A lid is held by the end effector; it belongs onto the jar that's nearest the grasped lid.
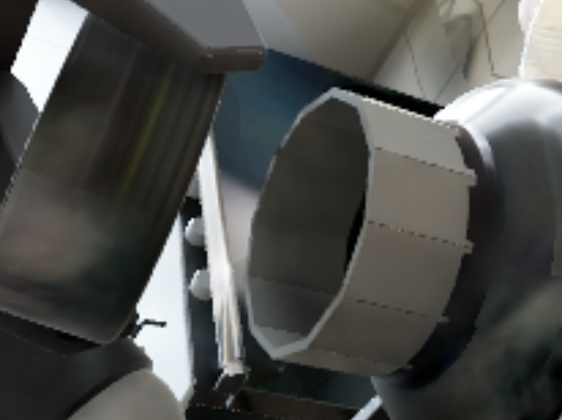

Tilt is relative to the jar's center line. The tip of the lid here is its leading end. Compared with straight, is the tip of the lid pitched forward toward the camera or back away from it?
The tip is pitched forward toward the camera.
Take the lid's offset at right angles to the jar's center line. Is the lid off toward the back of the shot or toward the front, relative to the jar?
Toward the back
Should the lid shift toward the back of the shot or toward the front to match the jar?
Toward the front
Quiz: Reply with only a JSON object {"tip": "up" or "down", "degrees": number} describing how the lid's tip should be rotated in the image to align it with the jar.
{"tip": "up", "degrees": 6}
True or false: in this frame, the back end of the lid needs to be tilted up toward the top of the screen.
False
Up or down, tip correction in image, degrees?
Up 6°
